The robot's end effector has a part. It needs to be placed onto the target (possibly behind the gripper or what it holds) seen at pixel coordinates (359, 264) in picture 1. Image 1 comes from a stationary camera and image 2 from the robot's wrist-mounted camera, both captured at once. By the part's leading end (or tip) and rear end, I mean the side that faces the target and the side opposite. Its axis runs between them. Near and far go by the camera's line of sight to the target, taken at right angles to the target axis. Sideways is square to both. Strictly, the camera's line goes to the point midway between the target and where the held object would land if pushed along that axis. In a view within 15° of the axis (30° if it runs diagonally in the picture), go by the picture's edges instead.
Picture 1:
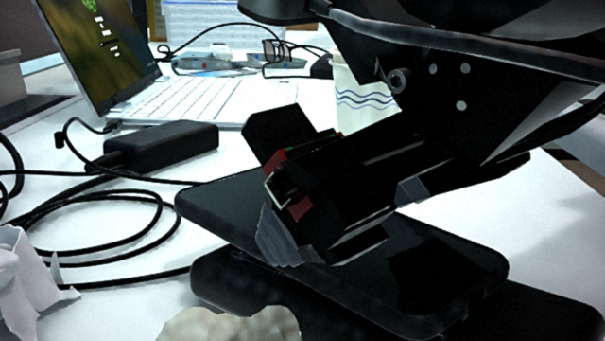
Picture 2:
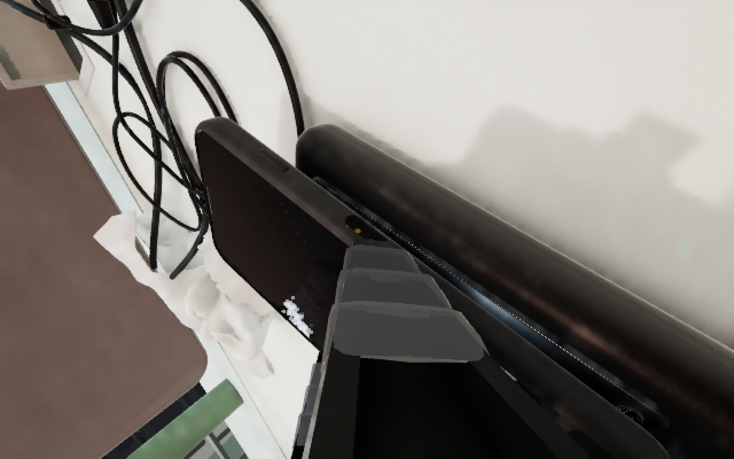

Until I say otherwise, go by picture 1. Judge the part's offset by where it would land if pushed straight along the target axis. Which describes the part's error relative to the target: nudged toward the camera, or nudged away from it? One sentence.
It's nudged away from the camera.
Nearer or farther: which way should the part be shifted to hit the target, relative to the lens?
Nearer
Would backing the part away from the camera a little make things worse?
Yes
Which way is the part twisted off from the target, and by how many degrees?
Clockwise, 6°
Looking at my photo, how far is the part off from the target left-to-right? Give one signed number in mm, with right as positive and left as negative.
-17.1 mm
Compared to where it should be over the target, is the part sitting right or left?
left
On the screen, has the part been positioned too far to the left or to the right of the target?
It has been positioned too far to the left.
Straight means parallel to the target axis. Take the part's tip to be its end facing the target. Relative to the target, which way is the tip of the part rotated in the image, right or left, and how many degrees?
Left, 2 degrees
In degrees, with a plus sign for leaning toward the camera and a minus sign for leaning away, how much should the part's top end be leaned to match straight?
-3°
